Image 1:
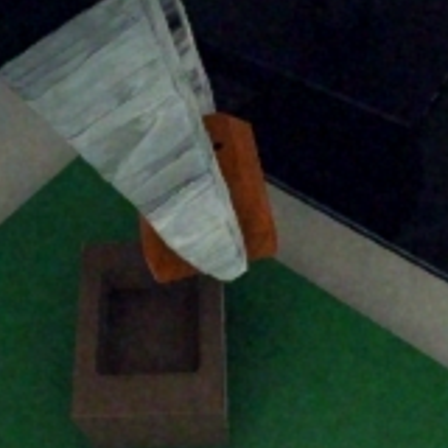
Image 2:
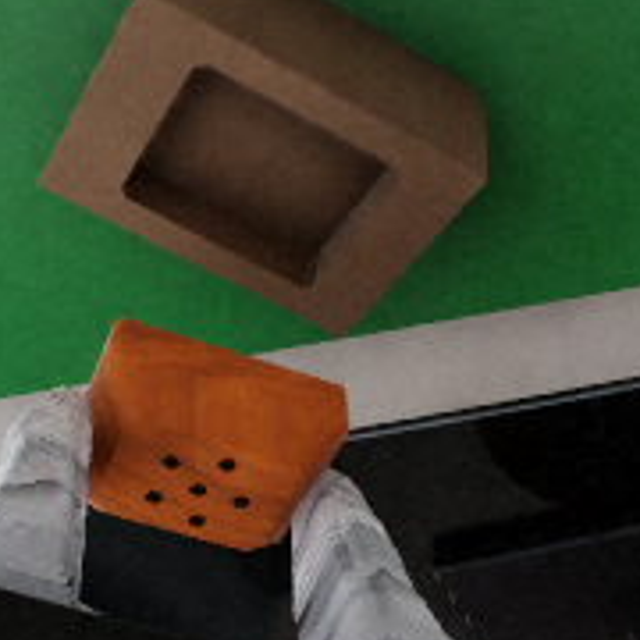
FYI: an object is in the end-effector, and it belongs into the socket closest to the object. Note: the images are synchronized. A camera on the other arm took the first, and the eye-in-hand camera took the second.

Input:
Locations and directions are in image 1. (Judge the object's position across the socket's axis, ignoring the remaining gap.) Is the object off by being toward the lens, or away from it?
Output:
Away from the lens, 4 mm.
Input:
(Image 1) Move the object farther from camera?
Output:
No
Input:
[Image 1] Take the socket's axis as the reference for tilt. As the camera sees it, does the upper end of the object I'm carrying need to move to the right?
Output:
Yes
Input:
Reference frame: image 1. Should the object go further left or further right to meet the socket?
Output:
left
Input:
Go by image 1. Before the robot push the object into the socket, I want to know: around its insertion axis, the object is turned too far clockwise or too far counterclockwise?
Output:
Too far counterclockwise
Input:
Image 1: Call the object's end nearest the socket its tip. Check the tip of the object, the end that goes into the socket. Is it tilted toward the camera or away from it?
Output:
Toward the camera
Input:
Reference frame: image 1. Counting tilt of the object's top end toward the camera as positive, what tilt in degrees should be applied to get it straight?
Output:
6°
